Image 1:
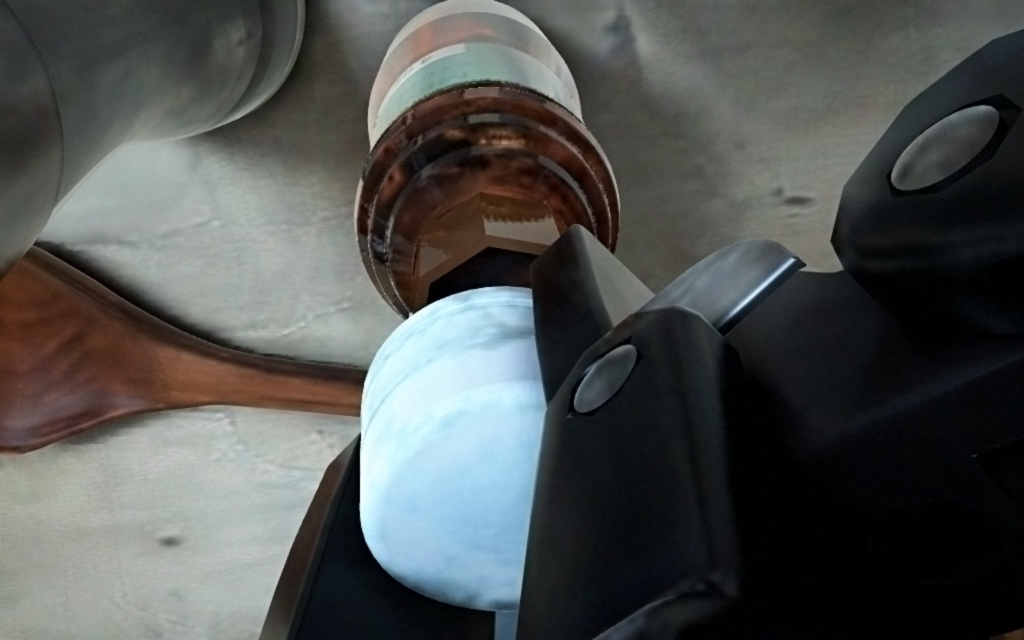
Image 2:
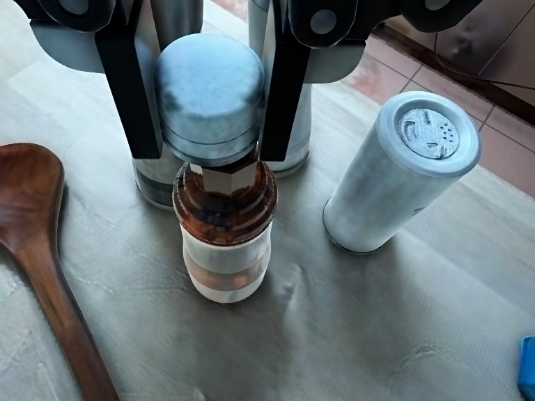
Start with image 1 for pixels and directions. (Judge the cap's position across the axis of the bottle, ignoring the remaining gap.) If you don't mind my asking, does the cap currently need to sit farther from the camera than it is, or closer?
closer

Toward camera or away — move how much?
3 mm toward the camera.

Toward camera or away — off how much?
3 mm away from the camera.

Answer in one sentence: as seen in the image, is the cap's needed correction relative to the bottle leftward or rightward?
Its needed correction is rightward.

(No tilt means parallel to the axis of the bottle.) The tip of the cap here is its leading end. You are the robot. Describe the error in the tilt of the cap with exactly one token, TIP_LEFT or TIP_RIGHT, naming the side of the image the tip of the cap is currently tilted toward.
TIP_LEFT

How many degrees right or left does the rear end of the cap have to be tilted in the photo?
2° left.
